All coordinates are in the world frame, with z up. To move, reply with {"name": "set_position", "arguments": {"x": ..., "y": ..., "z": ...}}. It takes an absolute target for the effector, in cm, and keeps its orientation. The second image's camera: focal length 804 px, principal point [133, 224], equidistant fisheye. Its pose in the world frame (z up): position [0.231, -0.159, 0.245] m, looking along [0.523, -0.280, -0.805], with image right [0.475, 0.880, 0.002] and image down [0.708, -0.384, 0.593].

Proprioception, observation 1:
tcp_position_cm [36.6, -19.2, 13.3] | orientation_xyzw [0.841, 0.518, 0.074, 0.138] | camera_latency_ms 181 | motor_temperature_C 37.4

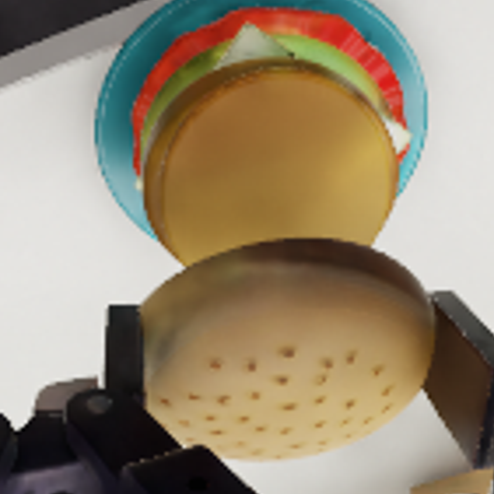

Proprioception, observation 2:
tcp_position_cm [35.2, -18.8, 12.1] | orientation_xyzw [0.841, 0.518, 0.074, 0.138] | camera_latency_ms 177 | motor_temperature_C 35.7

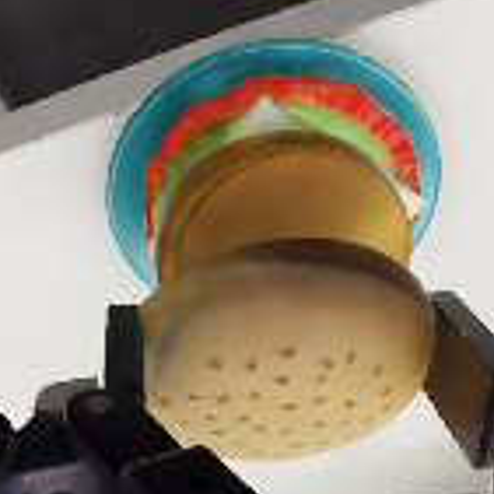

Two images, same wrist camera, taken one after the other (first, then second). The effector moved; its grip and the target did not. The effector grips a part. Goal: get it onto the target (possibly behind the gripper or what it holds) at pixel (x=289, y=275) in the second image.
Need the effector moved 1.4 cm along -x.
{"name": "set_position", "arguments": {"x": 33.8, "y": -18.8, "z": 12.1}}
